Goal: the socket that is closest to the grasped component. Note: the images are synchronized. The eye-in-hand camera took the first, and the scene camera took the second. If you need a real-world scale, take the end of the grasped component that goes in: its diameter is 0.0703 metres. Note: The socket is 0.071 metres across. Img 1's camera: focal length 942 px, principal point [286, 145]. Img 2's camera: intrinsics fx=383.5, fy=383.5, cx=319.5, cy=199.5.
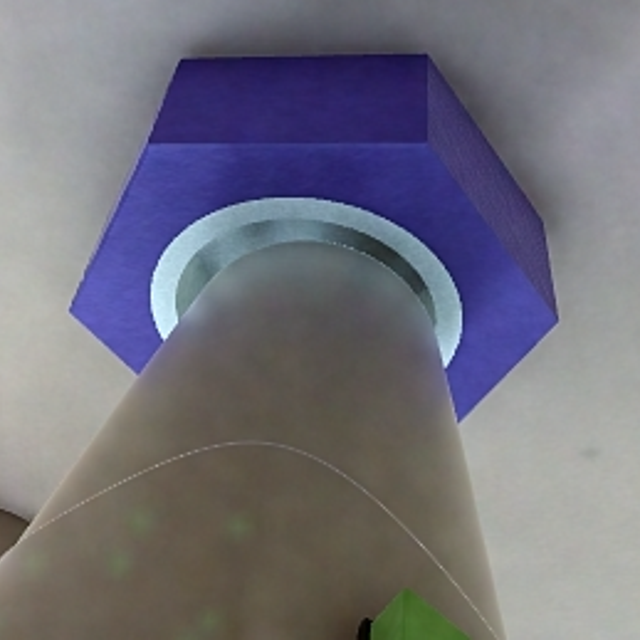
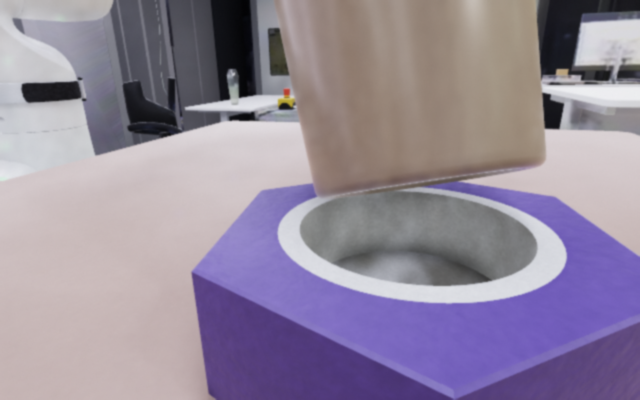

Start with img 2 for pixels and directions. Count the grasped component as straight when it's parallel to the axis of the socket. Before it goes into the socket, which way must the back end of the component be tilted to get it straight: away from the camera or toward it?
The back end must be tilted 18° toward the camera.

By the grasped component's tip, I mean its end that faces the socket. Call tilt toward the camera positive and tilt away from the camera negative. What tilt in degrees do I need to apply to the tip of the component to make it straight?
-18°

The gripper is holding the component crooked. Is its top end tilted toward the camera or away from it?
away

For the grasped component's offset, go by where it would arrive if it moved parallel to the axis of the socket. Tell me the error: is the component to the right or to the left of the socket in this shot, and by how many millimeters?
To the right, 2.8 millimeters

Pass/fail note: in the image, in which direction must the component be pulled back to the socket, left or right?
Left

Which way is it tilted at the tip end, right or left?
right

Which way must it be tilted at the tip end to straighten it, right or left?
left

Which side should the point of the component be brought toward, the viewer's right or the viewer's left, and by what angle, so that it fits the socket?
The viewer's left, 12°

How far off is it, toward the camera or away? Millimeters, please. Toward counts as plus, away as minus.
-1.3 mm

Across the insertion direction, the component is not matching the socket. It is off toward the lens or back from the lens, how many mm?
Back from the lens, 1.3 mm.
